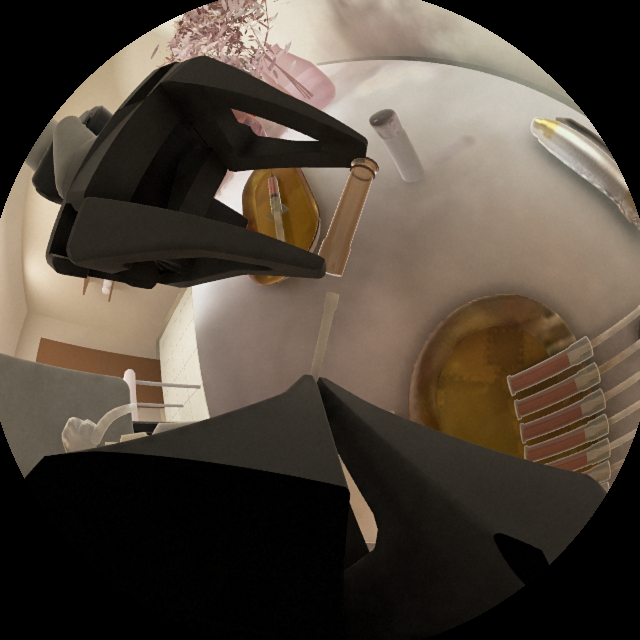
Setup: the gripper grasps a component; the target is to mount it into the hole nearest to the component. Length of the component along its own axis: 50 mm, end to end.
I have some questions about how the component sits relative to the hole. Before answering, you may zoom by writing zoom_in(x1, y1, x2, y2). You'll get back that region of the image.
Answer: zoom_in(280, 200, 440, 360)
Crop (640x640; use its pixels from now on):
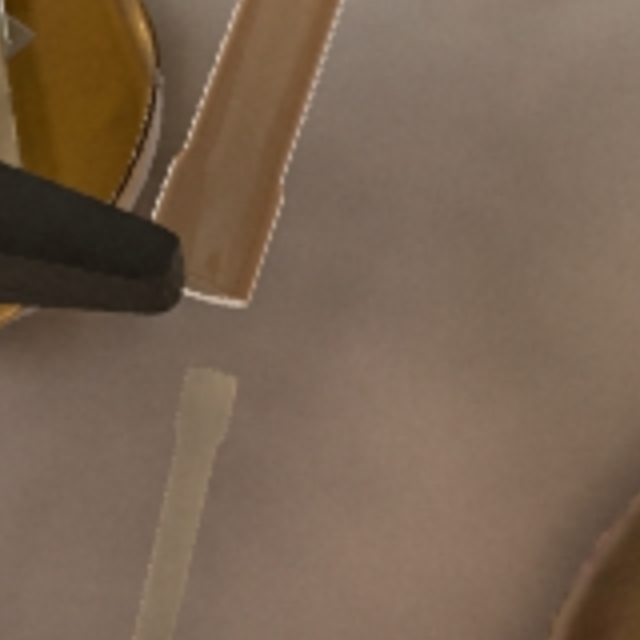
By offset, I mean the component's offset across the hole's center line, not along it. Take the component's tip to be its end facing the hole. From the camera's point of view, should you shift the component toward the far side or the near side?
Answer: The near side
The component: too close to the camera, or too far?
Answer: Too far
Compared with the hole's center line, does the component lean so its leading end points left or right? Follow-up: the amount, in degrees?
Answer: left, 4°
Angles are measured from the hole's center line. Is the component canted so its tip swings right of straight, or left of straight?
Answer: Left
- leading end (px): (213, 370)
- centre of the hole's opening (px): (192, 283)
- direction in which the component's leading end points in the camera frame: [0.21, -0.97, -0.13]
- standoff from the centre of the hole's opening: 6 mm
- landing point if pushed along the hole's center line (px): (233, 302)
